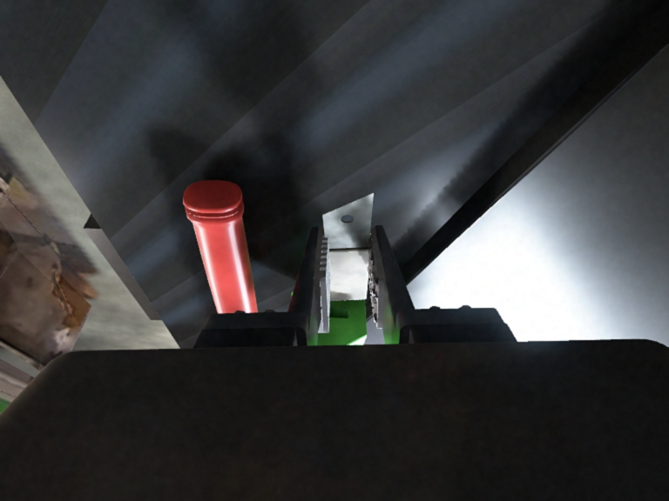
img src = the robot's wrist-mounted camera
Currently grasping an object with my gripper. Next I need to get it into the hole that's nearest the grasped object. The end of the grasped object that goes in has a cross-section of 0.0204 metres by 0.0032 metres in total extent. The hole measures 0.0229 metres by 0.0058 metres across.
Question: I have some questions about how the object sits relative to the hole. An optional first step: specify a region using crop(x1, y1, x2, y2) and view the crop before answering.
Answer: crop(260, 190, 410, 340)
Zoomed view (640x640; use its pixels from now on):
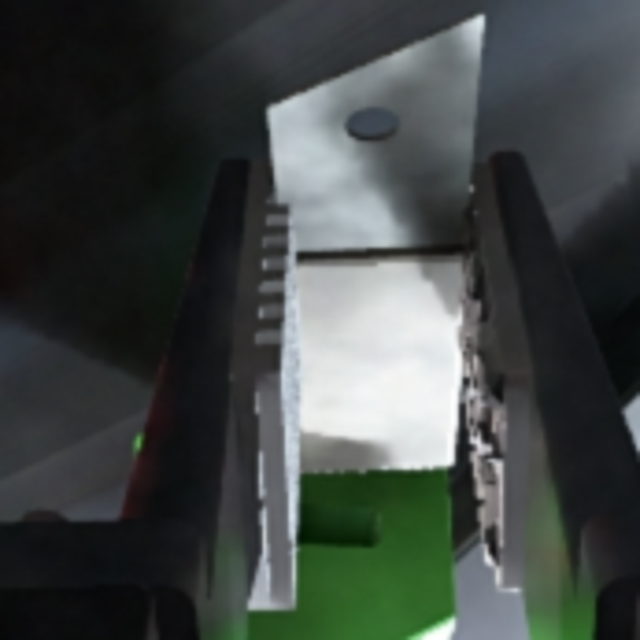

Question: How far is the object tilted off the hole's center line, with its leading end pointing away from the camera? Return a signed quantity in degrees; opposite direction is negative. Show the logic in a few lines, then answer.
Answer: If it were straight, the object would be seen about 30° from end-on
It's seen about 25° from end-on
Its back end leans 30 - 25 = 5° nearer to the camera, so its leading end points further from the camera
Answer: 5

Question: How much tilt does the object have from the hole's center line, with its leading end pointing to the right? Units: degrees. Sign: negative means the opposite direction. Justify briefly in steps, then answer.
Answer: Leading end at (372, 465)
50 mm back along its center line: (382, 251)
If it were straight, that would be at (433, 221)
The difference has a component of 44.1 px to the left
At about 10.04 px/mm, that's 44.1 / 10.04 = 4.4 mm
Its back end leans asin(4.4 / 50) = 5° that way, so its leading end points to the right
Answer: 5

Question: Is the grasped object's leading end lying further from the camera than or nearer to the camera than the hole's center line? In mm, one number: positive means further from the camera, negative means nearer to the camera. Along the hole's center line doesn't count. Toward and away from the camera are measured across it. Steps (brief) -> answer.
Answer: Leading end at (372, 465), hole at (292, 523)
Gap along the axis ≈ 8.4 mm
Pushed straight in, it lands at (364, 497)
Its miss has a component of 41.5 px further from the camera
Scale that way ≈ 6.91 px/mm
Offset = 41.5 / 6.91 = 6.0 mm
Answer: 6.0
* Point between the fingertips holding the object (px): (372, 260)
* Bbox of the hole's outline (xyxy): [202, 500, 382, 547]
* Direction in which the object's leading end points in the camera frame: [0.01, 0.53, 0.85]
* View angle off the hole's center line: 28 deg
